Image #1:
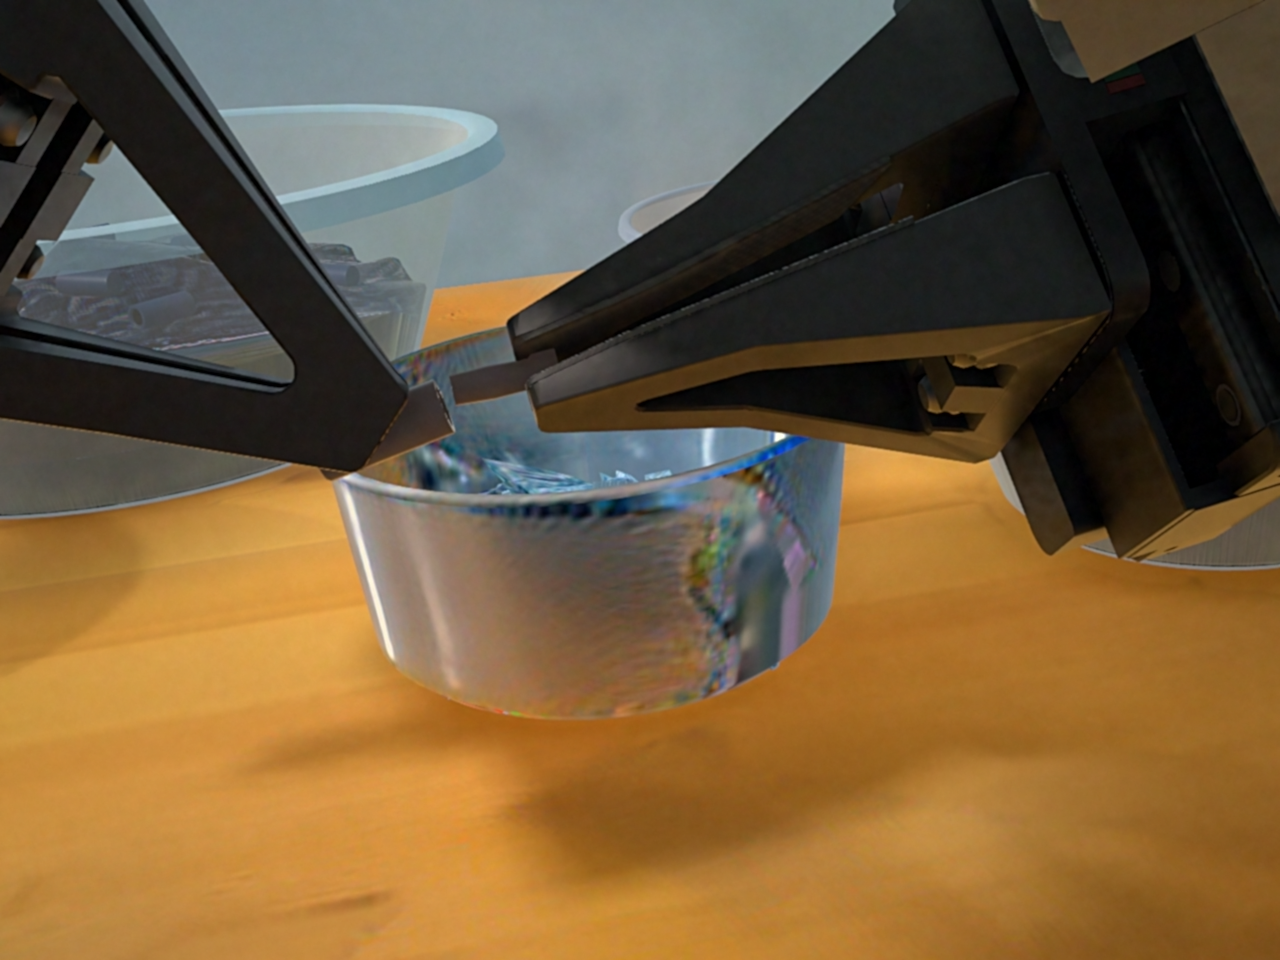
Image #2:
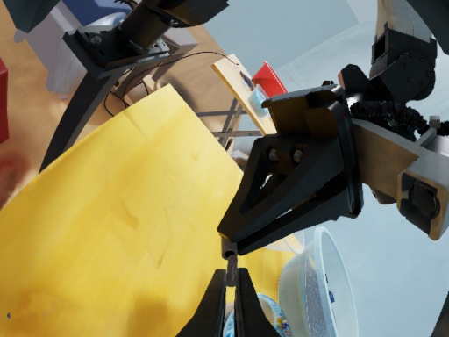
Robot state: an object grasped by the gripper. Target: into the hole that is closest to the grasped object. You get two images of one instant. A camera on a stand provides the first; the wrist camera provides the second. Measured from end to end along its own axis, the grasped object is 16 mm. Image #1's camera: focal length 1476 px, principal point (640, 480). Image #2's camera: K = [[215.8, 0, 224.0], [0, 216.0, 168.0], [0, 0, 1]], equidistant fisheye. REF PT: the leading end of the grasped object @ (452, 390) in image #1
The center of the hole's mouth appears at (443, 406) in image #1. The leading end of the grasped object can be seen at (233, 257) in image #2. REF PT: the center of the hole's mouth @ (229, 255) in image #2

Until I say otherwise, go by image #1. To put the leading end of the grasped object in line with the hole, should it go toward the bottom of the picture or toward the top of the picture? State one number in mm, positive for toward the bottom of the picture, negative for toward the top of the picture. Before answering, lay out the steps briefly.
Leading end at (452, 390), hole at (443, 406)
Gap along the axis ≈ 1.9 mm
Pushed straight in, it lands at (439, 395)
Its miss has a component of 11.3 px toward the top of the picture
Scale that way ≈ 6.78 px/mm
Offset = 11.3 / 6.78 = 1.7 mm
=> 1.7
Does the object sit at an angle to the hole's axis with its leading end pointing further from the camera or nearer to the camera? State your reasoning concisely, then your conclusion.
If it were straight, the object would be seen about 85° from end-on
It's seen about 90° from end-on
Its tail end leans 90 - 85 = 5° further from the camera, so its leading end points nearer to the camera
=> Nearer
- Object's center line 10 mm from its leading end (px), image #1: (518, 376)
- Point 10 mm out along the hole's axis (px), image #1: (506, 382)
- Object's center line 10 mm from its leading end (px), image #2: (231, 273)
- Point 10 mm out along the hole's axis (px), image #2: (230, 269)
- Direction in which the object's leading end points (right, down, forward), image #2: [0.10, -0.49, 0.87]
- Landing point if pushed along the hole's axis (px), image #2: (232, 254)
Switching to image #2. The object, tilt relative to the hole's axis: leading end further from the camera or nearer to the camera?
Nearer
